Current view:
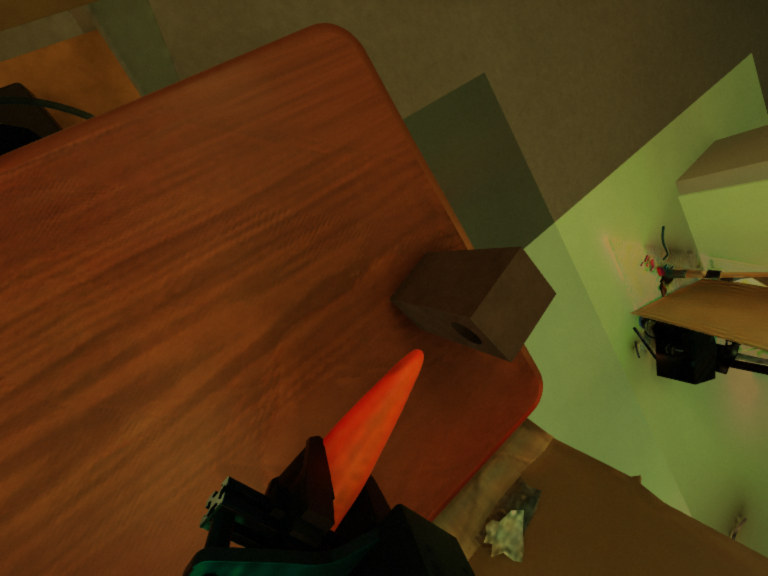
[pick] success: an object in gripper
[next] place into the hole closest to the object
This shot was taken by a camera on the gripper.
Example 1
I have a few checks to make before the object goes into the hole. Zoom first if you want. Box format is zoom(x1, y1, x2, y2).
zoom(340, 260, 540, 460)
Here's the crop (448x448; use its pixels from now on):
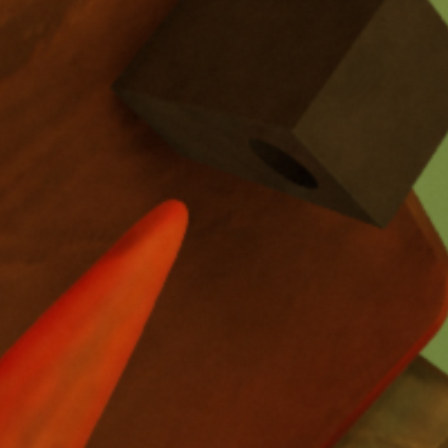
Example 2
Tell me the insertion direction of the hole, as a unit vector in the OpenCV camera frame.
[0.61, -0.76, 0.22]
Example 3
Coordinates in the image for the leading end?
(182, 202)
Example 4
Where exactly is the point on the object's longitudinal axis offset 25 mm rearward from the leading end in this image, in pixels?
(115, 294)
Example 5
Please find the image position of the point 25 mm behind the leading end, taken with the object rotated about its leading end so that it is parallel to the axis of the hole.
(114, 294)
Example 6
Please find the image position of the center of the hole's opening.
(282, 163)
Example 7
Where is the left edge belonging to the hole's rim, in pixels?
(247, 139)
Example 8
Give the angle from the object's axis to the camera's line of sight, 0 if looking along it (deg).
81
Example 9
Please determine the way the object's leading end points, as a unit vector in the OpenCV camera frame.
[0.61, -0.76, 0.24]
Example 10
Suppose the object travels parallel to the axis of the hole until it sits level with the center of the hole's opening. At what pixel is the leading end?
(235, 129)
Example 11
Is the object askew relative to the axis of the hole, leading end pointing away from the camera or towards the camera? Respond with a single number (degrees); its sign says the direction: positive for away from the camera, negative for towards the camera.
1
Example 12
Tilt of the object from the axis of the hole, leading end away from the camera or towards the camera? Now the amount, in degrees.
1° away
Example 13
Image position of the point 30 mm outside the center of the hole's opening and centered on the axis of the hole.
(206, 271)
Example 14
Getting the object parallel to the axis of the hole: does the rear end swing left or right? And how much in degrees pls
0°
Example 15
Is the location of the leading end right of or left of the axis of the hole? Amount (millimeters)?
13 mm left
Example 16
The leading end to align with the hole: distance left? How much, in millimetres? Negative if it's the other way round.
-13
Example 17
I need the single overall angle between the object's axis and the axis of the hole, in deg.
1
